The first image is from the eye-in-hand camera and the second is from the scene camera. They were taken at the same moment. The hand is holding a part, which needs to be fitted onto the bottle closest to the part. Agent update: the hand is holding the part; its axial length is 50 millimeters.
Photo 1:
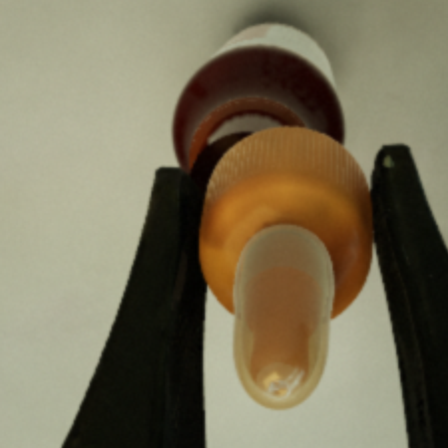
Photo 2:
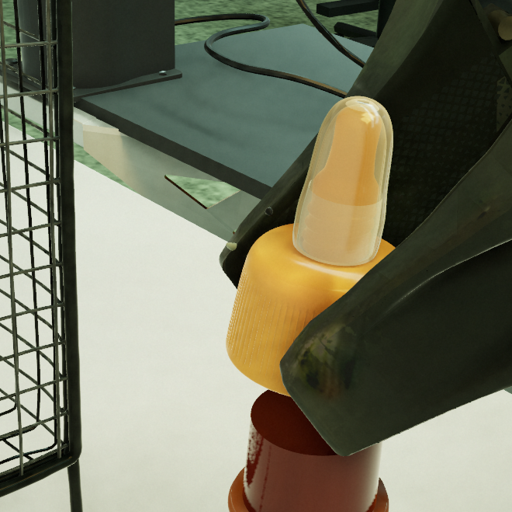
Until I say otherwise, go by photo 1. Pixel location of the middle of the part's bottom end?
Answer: [288, 202]

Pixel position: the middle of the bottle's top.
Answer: [246, 188]

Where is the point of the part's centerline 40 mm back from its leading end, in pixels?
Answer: [281, 335]

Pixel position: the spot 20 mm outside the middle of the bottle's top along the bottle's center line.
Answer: [236, 225]

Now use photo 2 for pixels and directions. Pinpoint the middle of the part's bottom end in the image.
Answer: [312, 356]

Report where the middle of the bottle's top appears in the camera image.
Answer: [318, 415]

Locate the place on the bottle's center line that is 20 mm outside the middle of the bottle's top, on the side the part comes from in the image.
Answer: [325, 319]

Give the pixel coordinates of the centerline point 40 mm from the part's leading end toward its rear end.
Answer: [352, 155]

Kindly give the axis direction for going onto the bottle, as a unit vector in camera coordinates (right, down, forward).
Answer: [-0.10, 0.87, 0.48]

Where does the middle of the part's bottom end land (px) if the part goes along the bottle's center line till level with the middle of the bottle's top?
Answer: [310, 388]

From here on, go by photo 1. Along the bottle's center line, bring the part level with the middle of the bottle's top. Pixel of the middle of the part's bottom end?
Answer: [289, 190]

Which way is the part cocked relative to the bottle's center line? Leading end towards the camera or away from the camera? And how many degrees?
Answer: Towards, 7°

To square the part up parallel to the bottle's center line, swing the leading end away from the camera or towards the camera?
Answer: Away

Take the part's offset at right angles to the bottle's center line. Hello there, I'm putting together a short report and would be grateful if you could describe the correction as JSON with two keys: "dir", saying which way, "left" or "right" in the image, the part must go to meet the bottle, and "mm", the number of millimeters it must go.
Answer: {"dir": "left", "mm": 9.0}

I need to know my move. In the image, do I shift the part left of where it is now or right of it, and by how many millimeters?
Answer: Left of it, 9.0 mm
